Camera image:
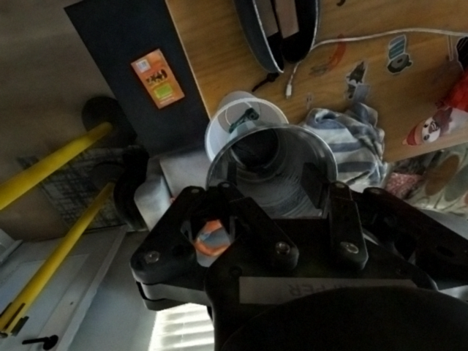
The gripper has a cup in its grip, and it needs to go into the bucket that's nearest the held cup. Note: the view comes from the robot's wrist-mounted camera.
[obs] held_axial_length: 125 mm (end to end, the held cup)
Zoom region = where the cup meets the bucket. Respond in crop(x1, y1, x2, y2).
crop(140, 60, 360, 280)
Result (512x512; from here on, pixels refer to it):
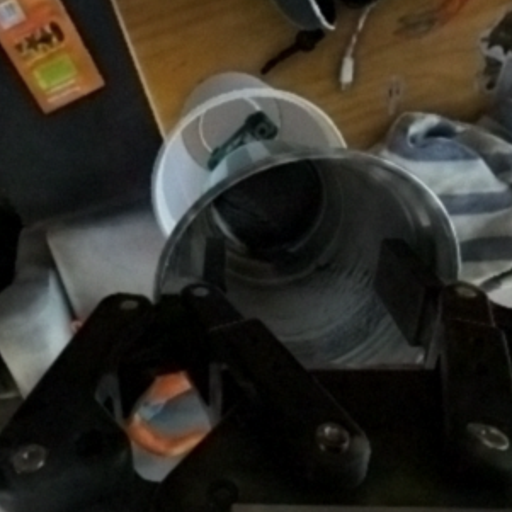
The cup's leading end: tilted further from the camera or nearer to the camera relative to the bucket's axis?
Further
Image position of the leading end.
[264, 197]
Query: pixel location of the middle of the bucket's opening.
[252, 195]
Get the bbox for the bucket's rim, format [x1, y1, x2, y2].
[157, 96, 346, 273]
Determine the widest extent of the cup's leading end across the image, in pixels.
114
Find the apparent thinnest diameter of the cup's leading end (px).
107
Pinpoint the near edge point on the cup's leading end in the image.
[245, 143]
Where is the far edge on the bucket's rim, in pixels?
[278, 269]
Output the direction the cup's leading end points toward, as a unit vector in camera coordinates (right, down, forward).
[-0.01, -0.42, 0.91]
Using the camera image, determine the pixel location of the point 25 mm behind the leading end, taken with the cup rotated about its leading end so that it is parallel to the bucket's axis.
[271, 217]
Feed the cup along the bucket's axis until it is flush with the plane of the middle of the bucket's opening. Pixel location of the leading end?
[262, 194]
